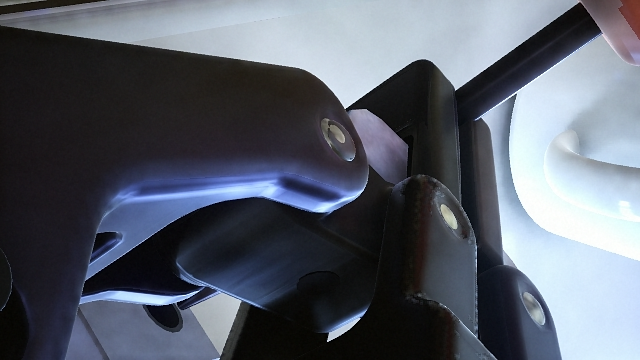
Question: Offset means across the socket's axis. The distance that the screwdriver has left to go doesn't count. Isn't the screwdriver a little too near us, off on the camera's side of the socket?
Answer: No

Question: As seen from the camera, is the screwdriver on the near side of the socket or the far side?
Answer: far

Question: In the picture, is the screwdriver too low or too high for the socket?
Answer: It's too low in the picture.

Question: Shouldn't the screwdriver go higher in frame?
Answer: Yes

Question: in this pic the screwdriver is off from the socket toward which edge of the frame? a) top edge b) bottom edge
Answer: b

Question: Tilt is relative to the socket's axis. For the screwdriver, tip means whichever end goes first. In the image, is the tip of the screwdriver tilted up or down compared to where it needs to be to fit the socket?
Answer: up

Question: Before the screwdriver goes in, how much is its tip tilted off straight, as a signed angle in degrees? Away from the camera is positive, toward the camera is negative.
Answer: +6°

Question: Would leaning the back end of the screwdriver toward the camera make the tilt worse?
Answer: Yes
